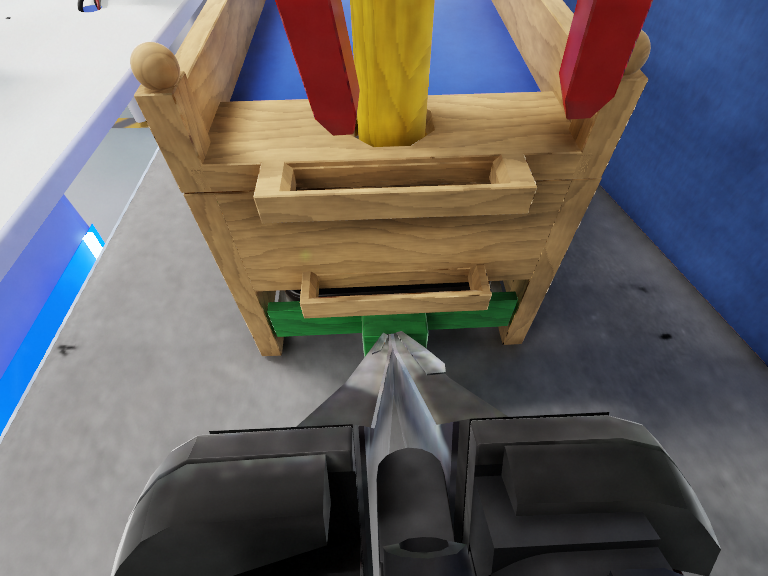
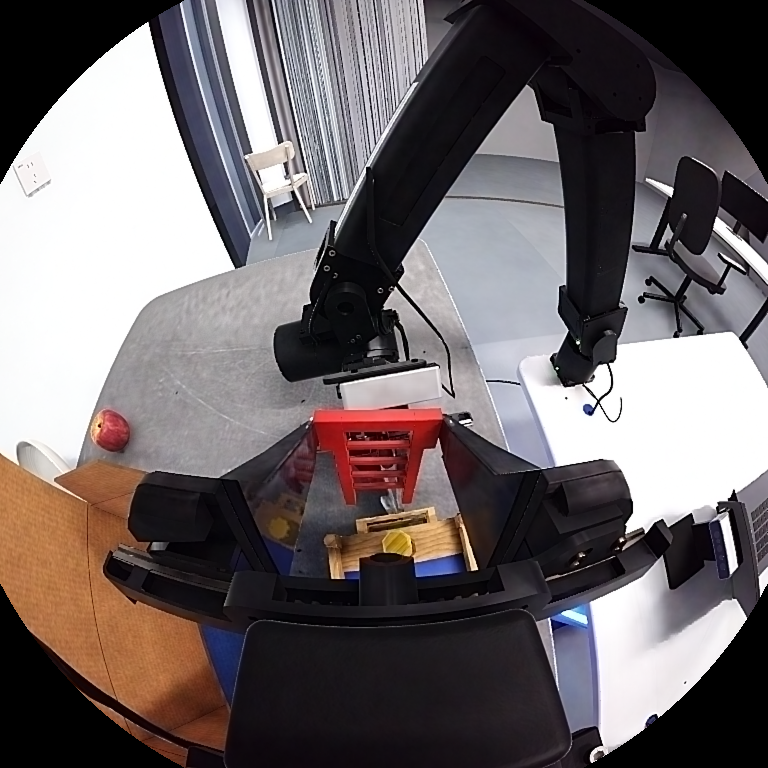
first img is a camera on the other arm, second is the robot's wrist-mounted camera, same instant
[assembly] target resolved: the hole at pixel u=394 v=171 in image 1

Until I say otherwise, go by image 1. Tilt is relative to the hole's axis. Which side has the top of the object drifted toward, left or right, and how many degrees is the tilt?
Left, 6°
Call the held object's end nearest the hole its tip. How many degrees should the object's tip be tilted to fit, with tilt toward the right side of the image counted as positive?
-6°
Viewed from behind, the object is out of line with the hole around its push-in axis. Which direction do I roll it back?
Counterclockwise
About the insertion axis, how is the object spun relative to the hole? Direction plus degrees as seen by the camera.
CW 6°
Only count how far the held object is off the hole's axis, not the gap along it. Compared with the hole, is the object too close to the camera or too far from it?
Too close
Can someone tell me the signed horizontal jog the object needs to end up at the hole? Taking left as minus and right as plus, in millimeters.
-11.3 mm
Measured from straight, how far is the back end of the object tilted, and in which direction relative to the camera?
10°, toward the camera
